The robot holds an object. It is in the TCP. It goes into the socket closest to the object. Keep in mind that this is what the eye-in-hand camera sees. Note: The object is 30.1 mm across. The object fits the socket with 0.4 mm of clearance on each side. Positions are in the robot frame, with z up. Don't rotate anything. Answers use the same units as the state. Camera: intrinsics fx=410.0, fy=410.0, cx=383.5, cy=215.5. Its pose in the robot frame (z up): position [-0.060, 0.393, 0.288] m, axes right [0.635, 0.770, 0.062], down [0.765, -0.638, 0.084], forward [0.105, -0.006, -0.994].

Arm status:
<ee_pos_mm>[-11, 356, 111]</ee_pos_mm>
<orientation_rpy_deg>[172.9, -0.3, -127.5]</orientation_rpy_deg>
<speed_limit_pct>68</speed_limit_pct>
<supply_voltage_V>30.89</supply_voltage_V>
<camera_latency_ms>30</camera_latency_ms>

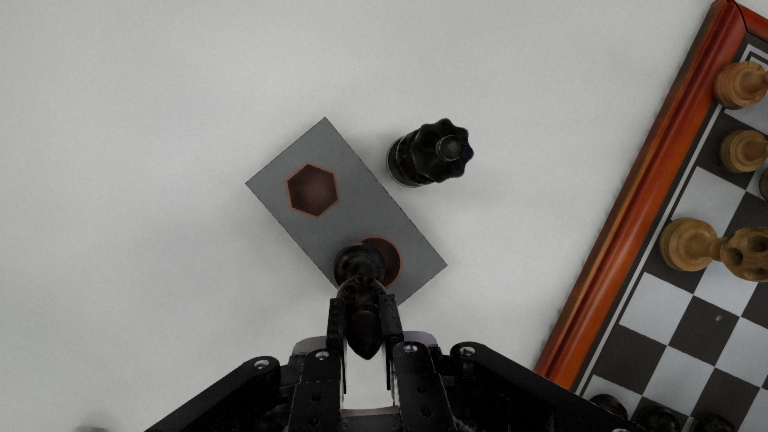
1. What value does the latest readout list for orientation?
[172.9, -0.3, -127.5]
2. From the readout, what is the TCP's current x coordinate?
-11
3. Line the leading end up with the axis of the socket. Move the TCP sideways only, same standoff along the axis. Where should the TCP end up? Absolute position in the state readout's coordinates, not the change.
[-6, 363, 111]
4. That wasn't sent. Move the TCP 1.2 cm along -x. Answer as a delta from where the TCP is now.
[-12, 0, 0]
